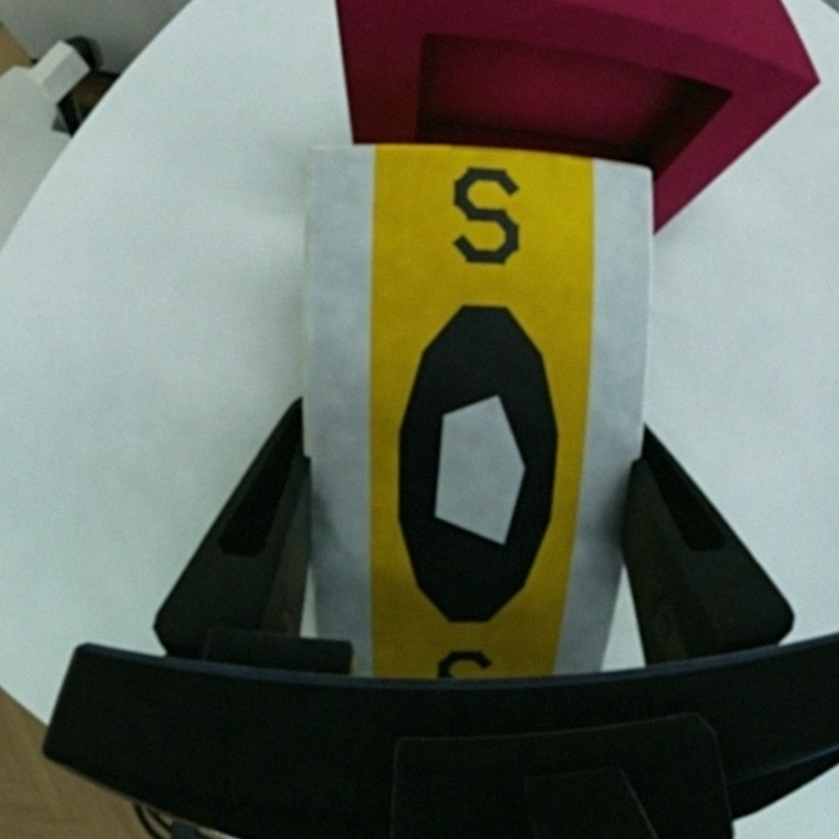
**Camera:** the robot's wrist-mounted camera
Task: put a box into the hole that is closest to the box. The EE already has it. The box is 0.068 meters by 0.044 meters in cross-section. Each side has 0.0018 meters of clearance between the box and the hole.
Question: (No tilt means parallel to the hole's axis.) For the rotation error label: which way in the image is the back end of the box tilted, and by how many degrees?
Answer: Left, 3°
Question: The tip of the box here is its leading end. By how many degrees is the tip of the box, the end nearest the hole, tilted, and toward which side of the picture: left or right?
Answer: 3° to the right
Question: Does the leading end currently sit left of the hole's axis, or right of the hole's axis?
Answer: Left
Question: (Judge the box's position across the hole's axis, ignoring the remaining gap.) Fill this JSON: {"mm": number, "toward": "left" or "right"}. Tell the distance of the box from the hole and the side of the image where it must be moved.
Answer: {"mm": 22.3, "toward": "right"}
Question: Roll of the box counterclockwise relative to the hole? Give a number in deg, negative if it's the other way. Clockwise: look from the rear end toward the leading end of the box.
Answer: 2
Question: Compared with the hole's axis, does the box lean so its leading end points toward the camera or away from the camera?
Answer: Toward
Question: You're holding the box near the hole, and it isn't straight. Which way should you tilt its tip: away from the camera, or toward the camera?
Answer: away
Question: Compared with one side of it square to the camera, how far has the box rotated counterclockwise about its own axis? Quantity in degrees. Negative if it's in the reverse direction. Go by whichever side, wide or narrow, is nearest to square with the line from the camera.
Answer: -6
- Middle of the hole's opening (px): (564, 116)
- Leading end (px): (474, 177)
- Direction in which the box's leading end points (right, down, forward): [0.02, -0.98, -0.21]
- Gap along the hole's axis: 19.2 mm
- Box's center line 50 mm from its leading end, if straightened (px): (475, 390)
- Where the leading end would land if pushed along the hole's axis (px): (473, 114)
